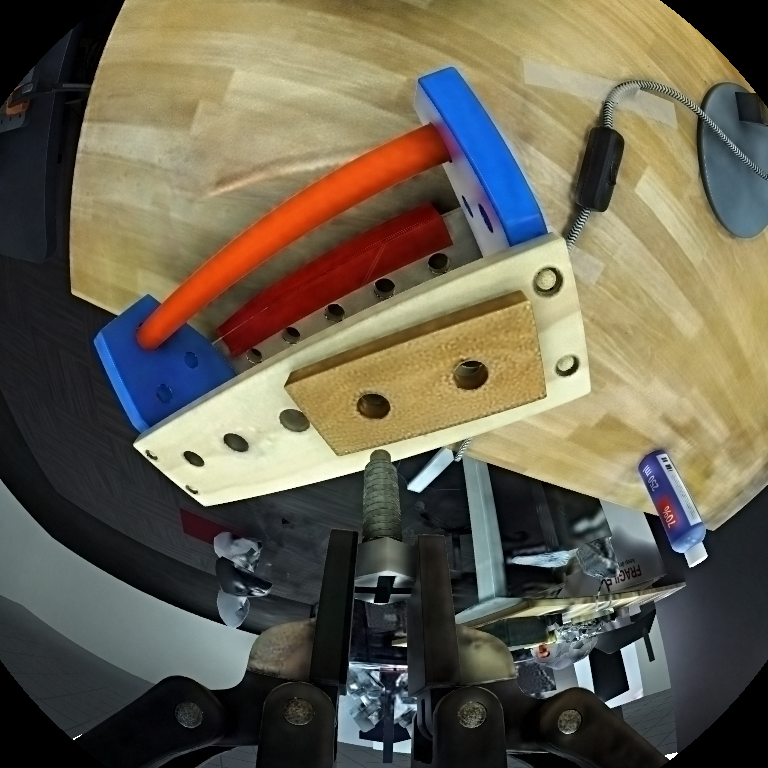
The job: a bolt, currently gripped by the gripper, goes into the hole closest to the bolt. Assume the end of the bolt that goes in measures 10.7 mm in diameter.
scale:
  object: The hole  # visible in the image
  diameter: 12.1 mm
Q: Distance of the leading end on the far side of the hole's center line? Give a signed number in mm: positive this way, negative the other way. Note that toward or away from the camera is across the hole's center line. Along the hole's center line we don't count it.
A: 10
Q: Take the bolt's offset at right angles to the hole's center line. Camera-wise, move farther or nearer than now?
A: Nearer
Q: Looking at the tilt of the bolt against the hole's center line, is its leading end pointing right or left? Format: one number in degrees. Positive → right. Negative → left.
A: -3
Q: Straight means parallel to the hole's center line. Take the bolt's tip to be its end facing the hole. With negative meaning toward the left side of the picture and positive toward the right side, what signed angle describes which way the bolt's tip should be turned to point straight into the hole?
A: +3°
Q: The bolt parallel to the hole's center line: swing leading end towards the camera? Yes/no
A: Yes
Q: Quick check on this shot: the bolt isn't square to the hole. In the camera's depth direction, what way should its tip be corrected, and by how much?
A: Toward the camera, 10°
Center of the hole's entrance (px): (373, 407)
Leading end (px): (380, 456)
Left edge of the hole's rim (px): (356, 405)
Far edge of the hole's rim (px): (372, 419)
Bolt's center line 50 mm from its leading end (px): (383, 586)
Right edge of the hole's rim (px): (390, 408)
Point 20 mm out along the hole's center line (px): (368, 449)
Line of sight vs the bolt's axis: 41°
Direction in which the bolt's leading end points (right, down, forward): [-0.02, -0.47, 0.88]
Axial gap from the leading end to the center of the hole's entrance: 14 mm
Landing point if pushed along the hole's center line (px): (382, 427)
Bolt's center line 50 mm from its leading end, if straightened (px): (369, 596)
